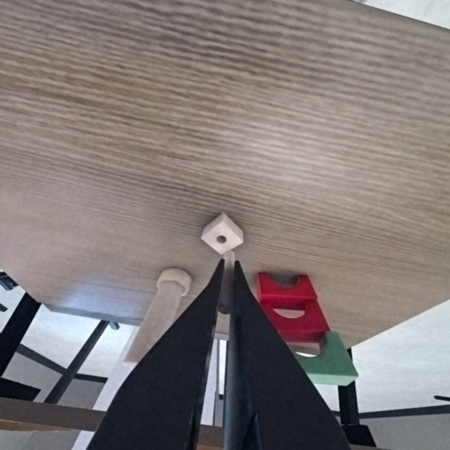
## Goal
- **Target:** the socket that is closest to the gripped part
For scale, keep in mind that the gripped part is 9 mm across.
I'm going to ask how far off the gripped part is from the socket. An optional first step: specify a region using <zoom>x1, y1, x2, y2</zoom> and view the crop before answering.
<zoom>180, 210, 280, 310</zoom>
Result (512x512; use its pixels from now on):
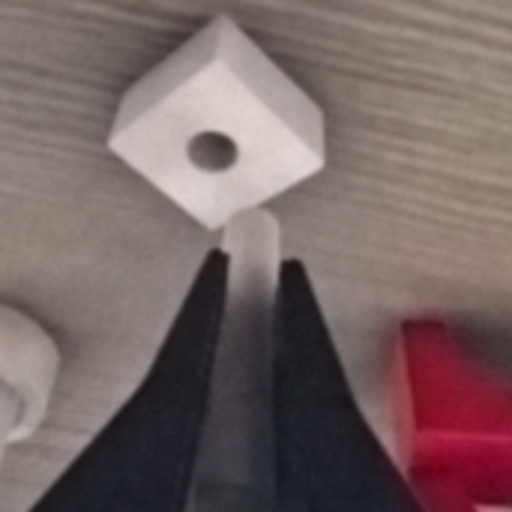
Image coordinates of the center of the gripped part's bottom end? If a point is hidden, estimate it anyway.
x=252, y=227
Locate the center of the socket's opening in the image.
x=211, y=153
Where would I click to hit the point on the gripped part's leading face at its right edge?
x=279, y=230
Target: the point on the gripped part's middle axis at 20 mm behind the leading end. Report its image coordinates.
x=246, y=315
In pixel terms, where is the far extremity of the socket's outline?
x=210, y=173
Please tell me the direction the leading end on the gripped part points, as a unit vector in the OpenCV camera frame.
[0.07, -0.45, 0.89]
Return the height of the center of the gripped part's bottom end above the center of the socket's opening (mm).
16.1
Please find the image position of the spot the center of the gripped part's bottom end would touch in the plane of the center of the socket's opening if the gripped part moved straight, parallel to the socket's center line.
x=256, y=163
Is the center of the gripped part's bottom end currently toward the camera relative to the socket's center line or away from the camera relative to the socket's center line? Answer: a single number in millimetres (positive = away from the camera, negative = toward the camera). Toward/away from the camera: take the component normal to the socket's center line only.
1.2
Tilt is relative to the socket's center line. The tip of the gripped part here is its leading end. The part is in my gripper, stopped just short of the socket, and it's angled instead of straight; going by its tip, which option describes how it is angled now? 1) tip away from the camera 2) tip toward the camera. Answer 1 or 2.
1
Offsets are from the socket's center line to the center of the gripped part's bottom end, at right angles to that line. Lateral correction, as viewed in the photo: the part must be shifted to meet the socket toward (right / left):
Left
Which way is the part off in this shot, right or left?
It's off to the right.
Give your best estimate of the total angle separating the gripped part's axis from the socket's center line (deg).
8
